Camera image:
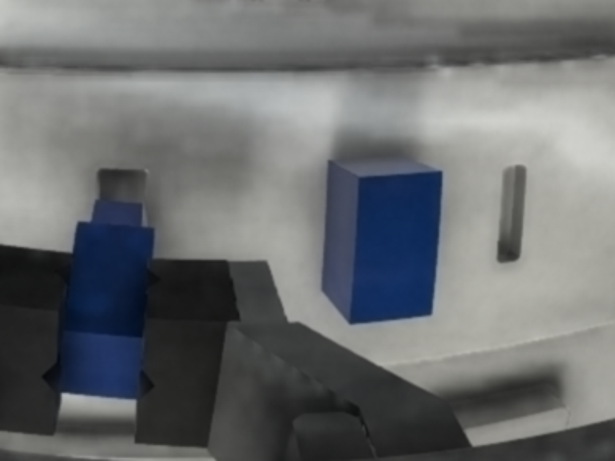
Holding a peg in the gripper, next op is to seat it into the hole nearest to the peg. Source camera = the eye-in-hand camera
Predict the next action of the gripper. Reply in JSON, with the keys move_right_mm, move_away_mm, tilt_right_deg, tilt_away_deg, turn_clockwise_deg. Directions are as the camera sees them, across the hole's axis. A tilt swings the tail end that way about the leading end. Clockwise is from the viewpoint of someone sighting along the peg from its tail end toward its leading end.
{"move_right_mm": 0.8, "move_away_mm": -2.5, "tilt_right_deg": 2, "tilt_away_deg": -15, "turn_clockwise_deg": -4}

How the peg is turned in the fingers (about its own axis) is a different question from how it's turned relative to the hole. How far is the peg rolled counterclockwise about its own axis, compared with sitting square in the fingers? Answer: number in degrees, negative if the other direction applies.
-1
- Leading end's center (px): [114, 257]
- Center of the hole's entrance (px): [121, 231]
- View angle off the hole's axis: 14°
